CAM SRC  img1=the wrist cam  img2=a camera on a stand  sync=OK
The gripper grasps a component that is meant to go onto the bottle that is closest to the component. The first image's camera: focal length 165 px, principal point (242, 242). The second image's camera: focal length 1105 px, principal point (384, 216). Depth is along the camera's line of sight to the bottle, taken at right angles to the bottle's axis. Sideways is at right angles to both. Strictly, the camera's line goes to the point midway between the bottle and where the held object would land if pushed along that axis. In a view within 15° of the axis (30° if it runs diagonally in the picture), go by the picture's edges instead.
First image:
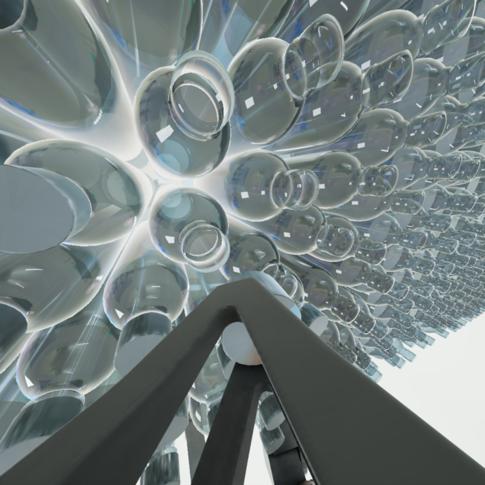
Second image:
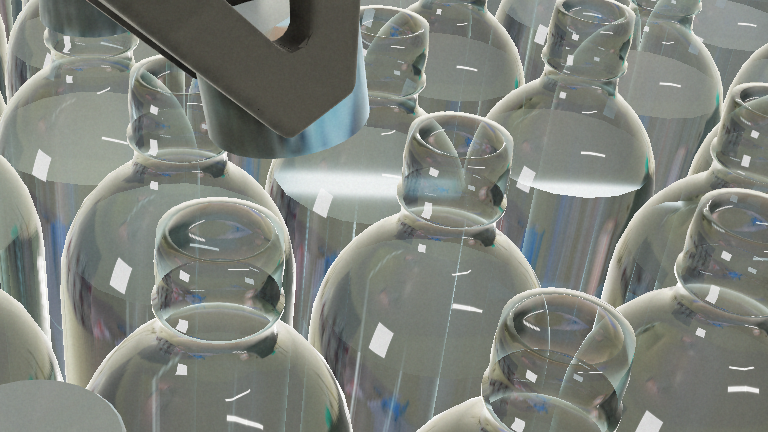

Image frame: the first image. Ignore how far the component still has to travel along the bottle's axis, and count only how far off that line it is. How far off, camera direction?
14.8 mm too far from the camera.
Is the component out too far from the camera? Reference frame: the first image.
Yes
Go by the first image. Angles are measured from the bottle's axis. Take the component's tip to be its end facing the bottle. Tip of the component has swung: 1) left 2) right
2
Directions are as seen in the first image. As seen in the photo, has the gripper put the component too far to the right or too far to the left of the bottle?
It has put it too far to the right.
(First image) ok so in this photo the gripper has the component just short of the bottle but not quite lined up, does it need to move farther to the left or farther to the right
farther to the left
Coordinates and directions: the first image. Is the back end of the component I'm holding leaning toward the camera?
Yes.
